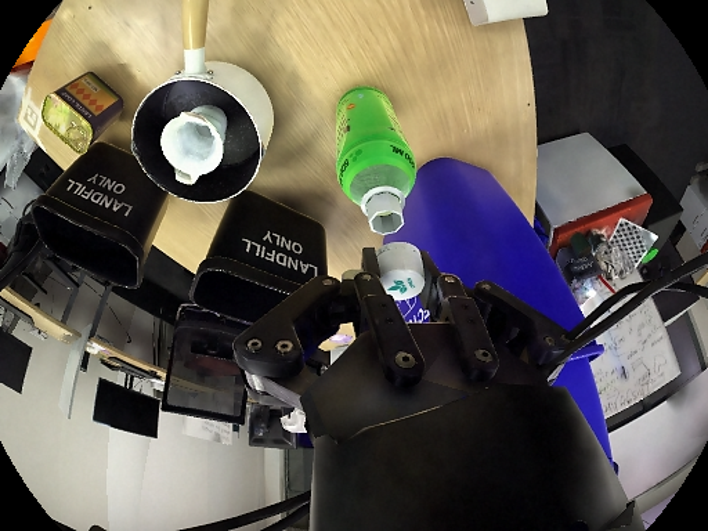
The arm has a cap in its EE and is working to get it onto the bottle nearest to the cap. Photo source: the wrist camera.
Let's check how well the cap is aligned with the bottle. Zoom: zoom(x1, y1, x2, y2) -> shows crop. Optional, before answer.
zoom(320, 190, 460, 330)
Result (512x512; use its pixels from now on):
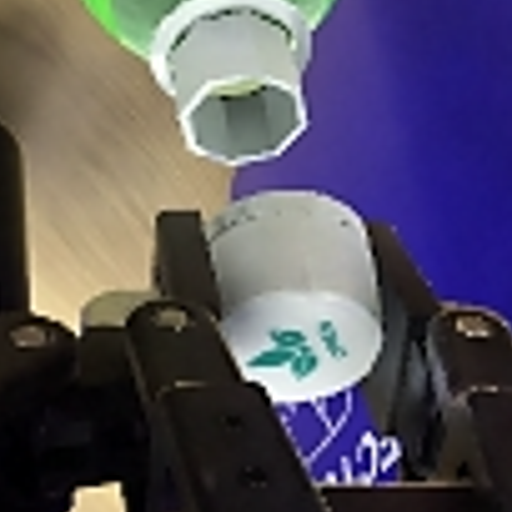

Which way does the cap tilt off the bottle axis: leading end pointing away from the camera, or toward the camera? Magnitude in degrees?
5° away

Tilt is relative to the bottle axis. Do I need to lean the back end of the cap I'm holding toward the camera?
No.

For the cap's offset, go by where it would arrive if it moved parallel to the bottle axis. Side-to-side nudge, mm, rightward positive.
-2 mm

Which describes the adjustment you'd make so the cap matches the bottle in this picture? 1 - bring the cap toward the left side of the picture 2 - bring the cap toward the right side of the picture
1

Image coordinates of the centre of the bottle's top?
(244, 120)

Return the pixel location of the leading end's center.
(279, 252)

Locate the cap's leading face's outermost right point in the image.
(367, 239)

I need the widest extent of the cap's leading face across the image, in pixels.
177

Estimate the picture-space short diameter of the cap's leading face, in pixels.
117

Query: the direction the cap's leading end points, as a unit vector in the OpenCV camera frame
[0.00, -0.76, 0.65]

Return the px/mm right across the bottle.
5.4

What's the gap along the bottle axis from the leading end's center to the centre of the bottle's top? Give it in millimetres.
29 mm

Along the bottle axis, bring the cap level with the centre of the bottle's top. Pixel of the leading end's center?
(256, 125)

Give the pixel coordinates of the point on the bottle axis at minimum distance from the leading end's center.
(265, 248)
